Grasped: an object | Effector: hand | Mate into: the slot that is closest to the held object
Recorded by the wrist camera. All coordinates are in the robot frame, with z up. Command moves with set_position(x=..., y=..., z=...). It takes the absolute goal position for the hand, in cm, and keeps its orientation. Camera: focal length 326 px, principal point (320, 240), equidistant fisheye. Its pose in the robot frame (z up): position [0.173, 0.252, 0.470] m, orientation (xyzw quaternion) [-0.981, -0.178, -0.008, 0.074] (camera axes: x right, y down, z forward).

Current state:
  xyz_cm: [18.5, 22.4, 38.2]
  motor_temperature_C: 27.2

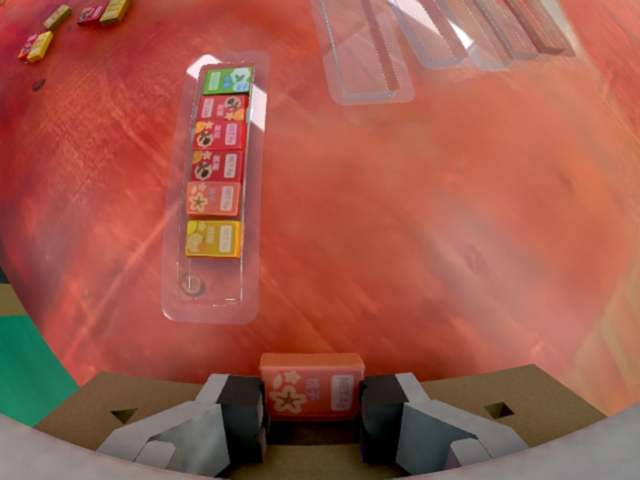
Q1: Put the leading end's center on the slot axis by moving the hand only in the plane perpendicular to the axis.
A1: set_position(x=18.5, y=22.4, z=38.2)
